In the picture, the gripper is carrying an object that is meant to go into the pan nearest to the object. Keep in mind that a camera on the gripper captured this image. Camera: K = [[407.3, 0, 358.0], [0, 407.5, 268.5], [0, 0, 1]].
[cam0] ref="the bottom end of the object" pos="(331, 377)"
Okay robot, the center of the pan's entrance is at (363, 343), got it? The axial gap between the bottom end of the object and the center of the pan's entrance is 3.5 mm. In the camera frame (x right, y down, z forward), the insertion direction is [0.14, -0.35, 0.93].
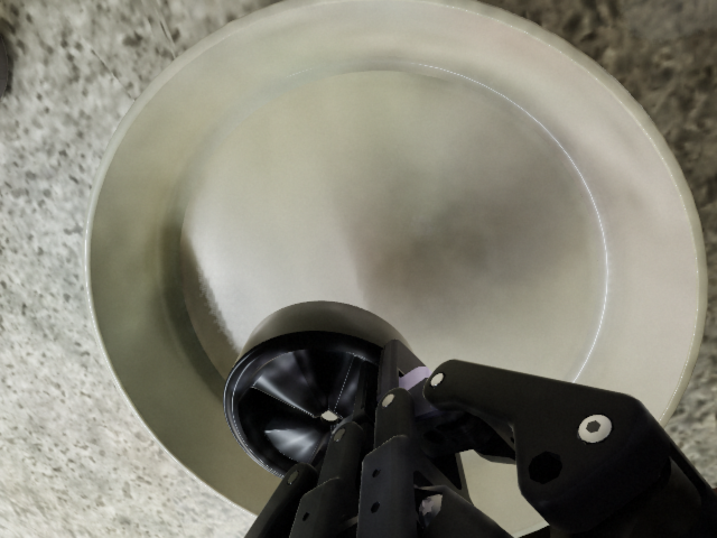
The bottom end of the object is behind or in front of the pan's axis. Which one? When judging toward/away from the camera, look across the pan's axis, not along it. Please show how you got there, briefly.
Leading end at (331, 377), pan at (363, 343)
Gap along the axis ≈ 3.5 mm
Pushed straight in, it lands at (332, 373)
Its miss has a component of 37.6 px away from the viewer
Scale that way ≈ 1.74 px/mm
Offset = 37.6 / 1.74 = 21.6 mm
So: Behind

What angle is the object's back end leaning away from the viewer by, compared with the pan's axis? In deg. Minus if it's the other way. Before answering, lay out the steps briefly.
Leading end at (331, 377)
20 mm back along its center line: (325, 406)
If it were straight, that would be at (321, 404)
The difference has a component of 0.7 px away from the viewer
At about 1.8 px/mm, that's 0.7 / 1.8 = 0.4 mm
Its back end leans asin(0.4 / 20) = 1° that way, so its leading end points toward the viewer
So: 1
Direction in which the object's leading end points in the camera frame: [0.07, -0.39, 0.92]
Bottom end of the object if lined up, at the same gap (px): (362, 347)
